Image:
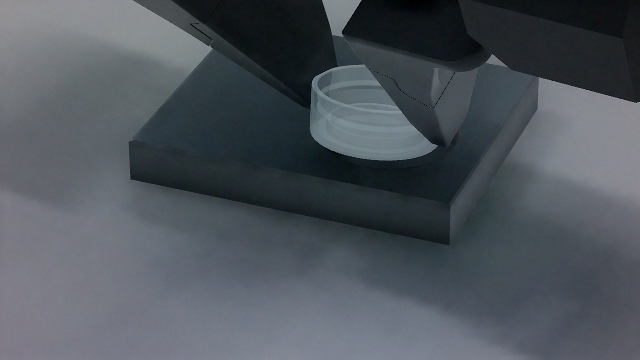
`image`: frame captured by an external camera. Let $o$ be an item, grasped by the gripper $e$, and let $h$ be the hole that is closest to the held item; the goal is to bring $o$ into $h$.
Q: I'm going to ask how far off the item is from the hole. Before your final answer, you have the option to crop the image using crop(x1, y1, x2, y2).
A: crop(250, 0, 530, 280)
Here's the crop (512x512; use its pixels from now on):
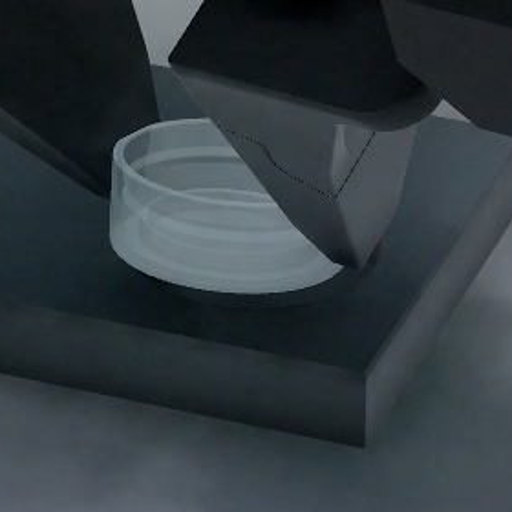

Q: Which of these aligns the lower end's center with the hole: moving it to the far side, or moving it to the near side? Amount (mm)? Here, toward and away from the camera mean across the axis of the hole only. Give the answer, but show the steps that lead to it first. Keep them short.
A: Lower end at (228, 250), hole at (253, 241)
Gap along the axis ≈ 3.7 mm
Pushed straight in, it lands at (227, 276)
Its miss has a component of 35.2 px to the near side
Scale that way ≈ 4.1 px/mm
Offset = 35.2 / 4.1 = 8.6 mm
Answer: 8.6 mm to the far side

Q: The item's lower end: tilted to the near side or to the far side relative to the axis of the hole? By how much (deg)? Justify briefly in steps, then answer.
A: If it were straight, the item would be seen about 60° from end-on
It's seen about 69° from end-on
Its tail end leans 69 - 60 = 9° to the far side, so its lower end points to the near side
Answer: 9 degrees to the near side

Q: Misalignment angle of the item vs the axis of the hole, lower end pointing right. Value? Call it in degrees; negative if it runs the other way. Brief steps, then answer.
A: Lower end at (228, 250)
10 mm back along its center line: (235, 174)
If it were straight, that would be at (228, 179)
The difference has a component of 6.4 px right
At about 8.21 px/mm, that's 6.4 / 8.21 = 0.8 mm
Its tail end leans asin(0.8 / 10) = 5° that way, so its lower end points left
Answer: -5

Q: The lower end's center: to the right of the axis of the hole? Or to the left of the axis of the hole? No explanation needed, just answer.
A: Left

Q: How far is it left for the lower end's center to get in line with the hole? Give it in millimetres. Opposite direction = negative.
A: -3.2

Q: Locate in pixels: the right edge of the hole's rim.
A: (383, 242)

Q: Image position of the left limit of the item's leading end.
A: (108, 240)

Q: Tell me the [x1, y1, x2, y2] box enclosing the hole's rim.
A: [124, 177, 383, 308]

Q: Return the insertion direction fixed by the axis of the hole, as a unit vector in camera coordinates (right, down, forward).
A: [0.01, 0.85, 0.52]
